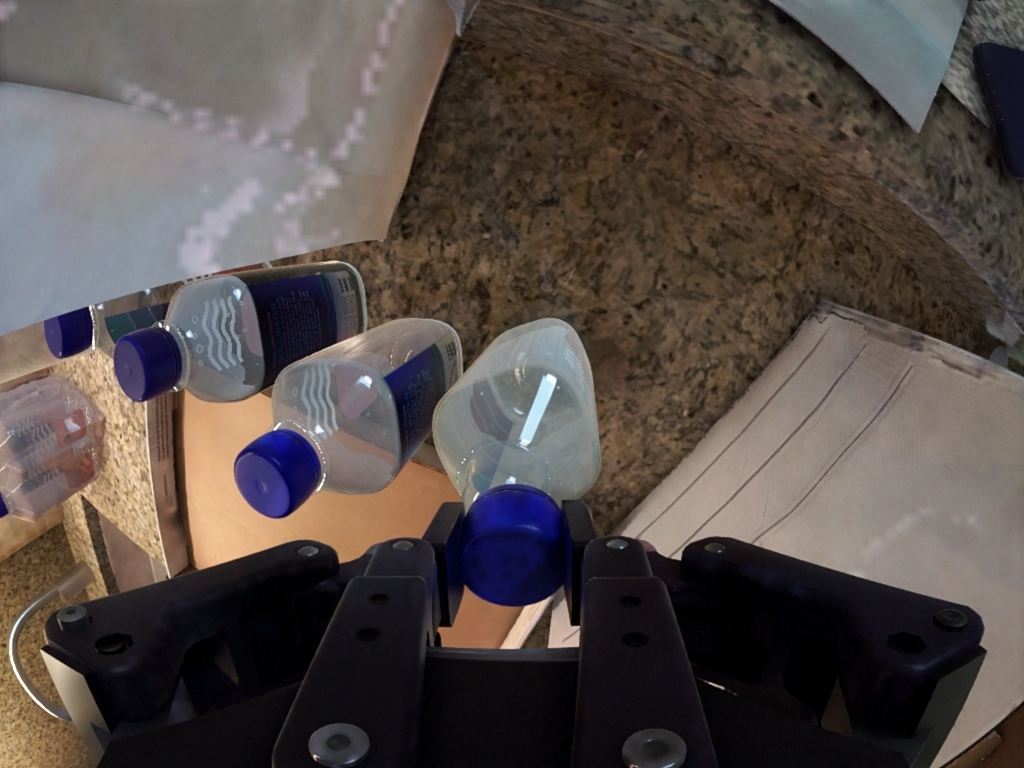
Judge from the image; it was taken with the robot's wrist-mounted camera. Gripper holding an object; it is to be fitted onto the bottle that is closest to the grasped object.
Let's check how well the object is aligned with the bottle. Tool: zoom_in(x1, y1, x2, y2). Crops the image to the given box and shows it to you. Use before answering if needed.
zoom_in(420, 410, 630, 620)
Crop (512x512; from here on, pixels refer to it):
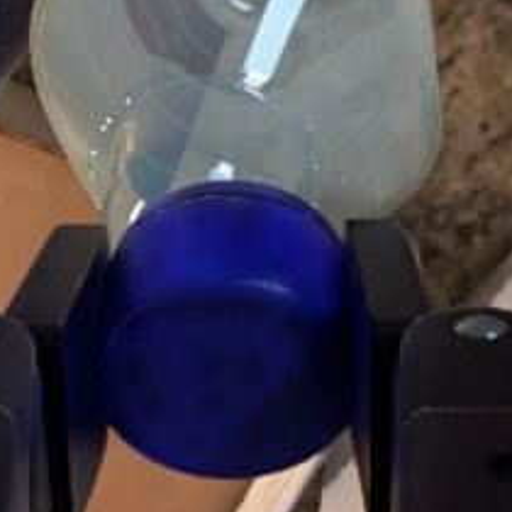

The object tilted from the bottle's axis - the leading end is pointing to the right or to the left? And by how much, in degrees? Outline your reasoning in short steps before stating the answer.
Leading end at [230, 276]
20 mm back along its center line: [228, 383]
If it were straight, that would be at [204, 381]
The difference has a component of 23.1 px to the right
At about 9.5 px/mm, that's 23.1 / 9.5 = 2.4 mm
Its tail end leans asin(2.4 / 20) = 7° that way, so its leading end points to the left
Answer: left, 7°

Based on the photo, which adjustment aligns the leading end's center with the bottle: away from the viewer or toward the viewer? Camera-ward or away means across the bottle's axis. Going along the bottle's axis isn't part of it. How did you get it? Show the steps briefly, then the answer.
Leading end at [230, 276], bottle at [180, 254]
Gap along the axis ≈ 5.1 mm
Pushed straight on, it lands at [236, 253]
Its miss has a component of 15.7 px toward the viewer
Scale that way ≈ 6.48 px/mm
Offset = 15.7 / 6.48 = 2.4 mm
Answer: away
